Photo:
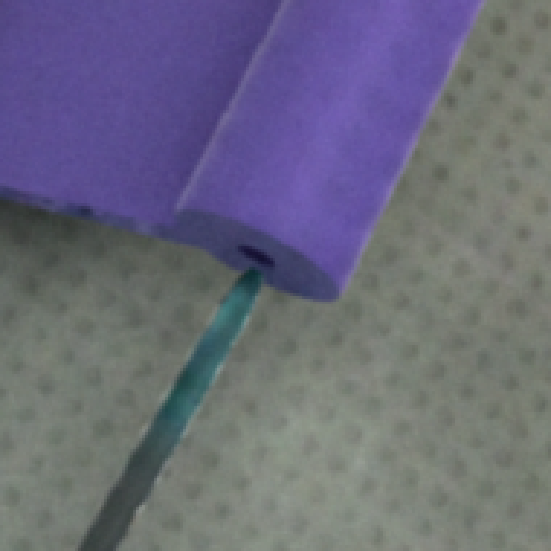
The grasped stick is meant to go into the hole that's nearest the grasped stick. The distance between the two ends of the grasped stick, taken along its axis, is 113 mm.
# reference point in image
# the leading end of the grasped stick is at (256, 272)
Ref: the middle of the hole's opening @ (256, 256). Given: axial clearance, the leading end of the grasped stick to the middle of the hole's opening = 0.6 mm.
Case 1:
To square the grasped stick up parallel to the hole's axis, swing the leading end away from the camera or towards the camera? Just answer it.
Towards
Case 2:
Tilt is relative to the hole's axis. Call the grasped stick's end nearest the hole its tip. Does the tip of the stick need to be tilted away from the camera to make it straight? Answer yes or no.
no
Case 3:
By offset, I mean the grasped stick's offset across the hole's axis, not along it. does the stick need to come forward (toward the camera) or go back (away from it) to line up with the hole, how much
forward, 3.8 mm
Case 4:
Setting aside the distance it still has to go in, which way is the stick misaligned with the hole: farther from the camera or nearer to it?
Farther
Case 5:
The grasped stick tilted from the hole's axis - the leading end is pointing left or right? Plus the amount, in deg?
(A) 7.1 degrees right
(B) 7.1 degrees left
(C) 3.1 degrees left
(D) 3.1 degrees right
D
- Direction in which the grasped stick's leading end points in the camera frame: [0.50, -0.80, 0.33]
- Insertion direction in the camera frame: [0.46, -0.85, 0.26]
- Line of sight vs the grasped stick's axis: 71.3 degrees
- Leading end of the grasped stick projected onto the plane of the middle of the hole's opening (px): (258, 267)
